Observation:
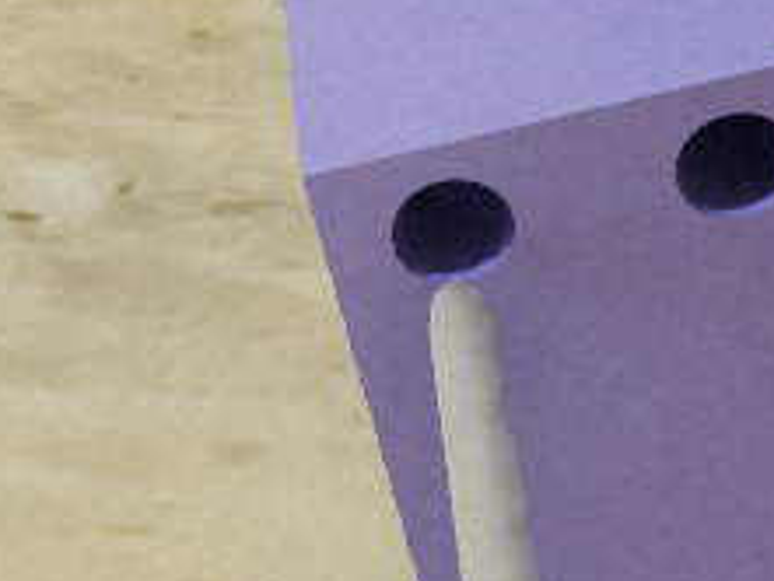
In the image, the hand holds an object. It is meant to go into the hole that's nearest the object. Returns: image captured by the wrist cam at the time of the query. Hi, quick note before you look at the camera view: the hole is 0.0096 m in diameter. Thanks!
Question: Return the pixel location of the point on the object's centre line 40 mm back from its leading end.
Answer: (492, 526)
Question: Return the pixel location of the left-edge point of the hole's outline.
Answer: (391, 242)
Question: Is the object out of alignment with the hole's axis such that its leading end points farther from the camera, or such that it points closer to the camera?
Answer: farther
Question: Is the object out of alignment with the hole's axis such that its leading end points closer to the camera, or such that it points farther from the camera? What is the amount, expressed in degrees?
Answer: farther, 12 degrees
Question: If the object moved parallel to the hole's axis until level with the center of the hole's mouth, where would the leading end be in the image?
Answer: (437, 183)
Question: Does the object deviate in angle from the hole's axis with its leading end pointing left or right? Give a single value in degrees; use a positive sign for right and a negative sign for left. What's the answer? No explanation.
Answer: 0
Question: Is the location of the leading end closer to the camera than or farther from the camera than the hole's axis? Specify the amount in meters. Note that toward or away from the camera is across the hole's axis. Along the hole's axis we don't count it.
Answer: closer, 0.005 m
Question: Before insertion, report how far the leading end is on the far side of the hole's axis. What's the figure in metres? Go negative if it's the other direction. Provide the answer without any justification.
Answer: -0.005
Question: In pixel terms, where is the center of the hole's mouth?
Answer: (453, 232)
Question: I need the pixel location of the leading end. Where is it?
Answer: (454, 287)
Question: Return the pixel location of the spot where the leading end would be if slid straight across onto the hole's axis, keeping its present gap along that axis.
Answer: (470, 337)
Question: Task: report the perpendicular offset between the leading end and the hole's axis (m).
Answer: 0.005 m
